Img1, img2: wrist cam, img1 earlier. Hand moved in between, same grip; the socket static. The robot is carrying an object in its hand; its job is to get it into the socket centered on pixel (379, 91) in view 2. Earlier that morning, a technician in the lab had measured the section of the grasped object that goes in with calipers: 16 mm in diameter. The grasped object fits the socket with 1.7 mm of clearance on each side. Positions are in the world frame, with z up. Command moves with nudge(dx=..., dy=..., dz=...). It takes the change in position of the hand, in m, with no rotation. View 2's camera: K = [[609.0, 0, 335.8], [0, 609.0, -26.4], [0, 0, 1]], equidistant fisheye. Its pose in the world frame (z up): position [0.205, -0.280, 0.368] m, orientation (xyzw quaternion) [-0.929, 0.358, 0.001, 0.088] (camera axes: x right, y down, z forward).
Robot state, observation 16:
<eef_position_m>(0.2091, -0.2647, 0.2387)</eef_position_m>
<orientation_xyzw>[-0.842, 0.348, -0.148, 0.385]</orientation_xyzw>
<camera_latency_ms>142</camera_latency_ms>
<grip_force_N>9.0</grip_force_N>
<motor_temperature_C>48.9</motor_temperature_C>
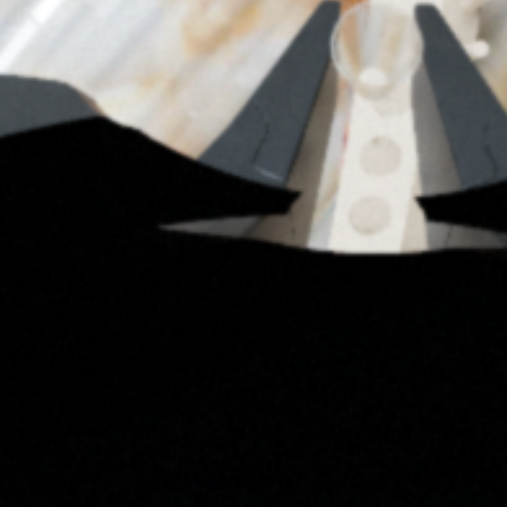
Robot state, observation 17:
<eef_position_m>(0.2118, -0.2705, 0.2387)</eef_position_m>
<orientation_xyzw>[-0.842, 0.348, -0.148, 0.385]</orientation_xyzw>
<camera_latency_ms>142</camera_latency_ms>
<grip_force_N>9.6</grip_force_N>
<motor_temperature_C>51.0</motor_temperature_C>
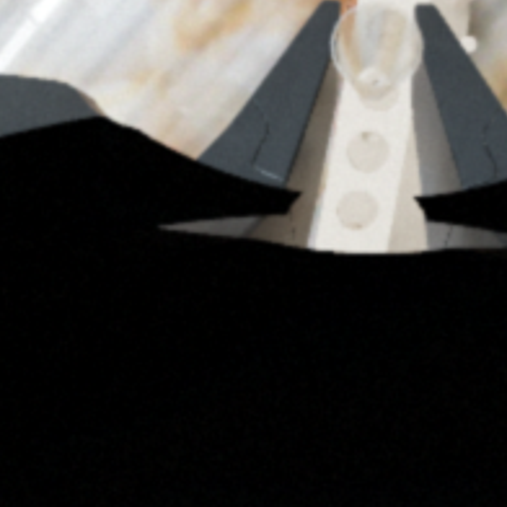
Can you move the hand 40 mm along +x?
nudge(dx=0.0400, dy=0.0000, dz=0.0000)
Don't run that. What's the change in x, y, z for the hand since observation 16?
(0.0027, -0.0058, 0.0000)
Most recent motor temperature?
51.0 C
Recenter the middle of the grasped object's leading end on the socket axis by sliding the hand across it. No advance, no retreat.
nudge(dx=0.0000, dy=-0.0051, dz=0.0000)
